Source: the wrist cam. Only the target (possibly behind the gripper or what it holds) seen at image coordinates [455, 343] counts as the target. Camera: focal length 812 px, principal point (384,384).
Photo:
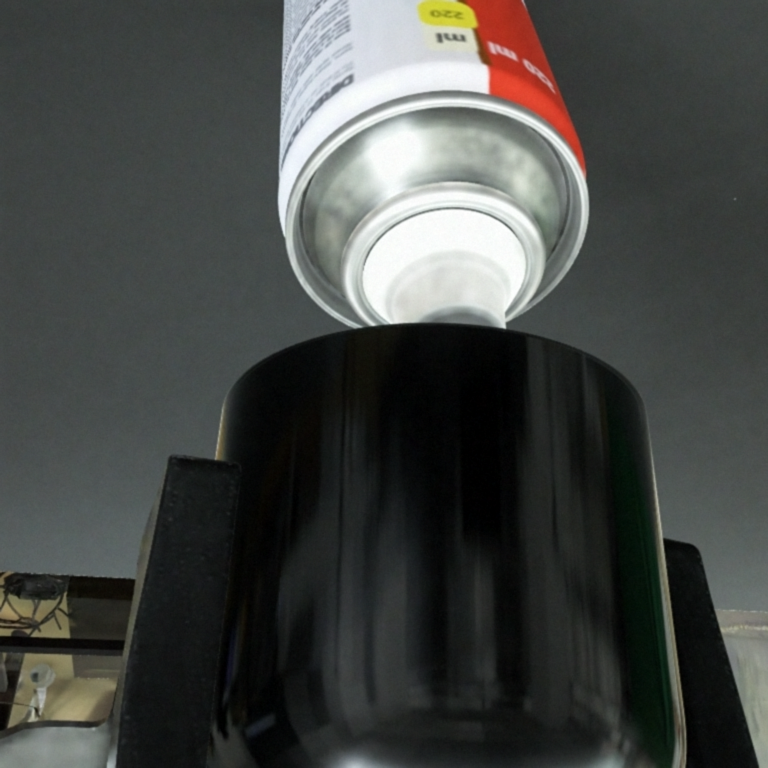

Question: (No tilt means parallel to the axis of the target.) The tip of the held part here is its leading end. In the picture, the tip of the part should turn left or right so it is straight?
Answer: left
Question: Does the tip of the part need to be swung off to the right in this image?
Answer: No.
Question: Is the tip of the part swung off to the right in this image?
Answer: Yes.
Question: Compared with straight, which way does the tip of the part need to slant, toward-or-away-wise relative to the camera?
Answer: Away from the camera
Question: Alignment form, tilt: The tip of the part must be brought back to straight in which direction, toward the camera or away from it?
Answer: The tip must be brought back 11° away from the camera.
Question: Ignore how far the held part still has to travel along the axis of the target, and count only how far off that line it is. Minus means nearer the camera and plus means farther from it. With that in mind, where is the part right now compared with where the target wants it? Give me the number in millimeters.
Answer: -4 mm
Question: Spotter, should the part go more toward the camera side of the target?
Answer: No
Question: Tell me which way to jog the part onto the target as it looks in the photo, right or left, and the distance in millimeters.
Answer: Right, 5 millimeters
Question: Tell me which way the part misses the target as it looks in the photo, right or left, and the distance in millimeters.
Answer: Left, 5 millimeters
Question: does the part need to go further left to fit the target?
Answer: no
